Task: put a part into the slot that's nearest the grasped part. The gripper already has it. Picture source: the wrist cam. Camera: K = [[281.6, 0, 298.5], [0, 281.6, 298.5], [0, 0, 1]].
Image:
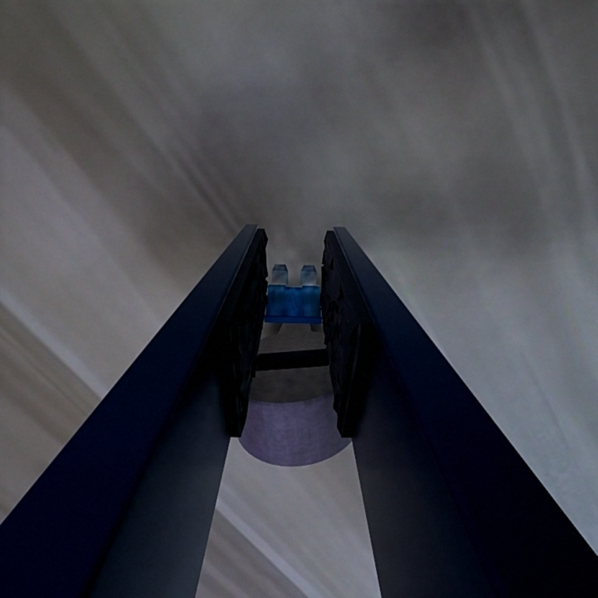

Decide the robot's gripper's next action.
Tilt the part's back end 8° to the left and 8° nearer to the camera, pivoting on its leading end. Roll it 3° clockwise, as seen from its back end. Shift the part 3 mm nearer to the camera. Then slide it straight in.
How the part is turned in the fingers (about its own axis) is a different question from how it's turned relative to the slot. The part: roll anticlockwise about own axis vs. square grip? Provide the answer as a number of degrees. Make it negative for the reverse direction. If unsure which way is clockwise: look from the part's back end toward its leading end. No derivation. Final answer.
0
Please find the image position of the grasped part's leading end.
(293,321)
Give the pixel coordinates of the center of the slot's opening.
(291,359)
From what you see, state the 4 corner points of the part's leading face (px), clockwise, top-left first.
(265,318), (320,320), (322,324), (263,322)
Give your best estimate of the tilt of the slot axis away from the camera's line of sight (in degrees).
60°
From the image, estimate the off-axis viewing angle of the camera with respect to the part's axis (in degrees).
76°
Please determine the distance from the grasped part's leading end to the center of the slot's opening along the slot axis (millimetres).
12 mm
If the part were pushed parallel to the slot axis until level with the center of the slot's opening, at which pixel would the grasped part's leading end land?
(296,353)
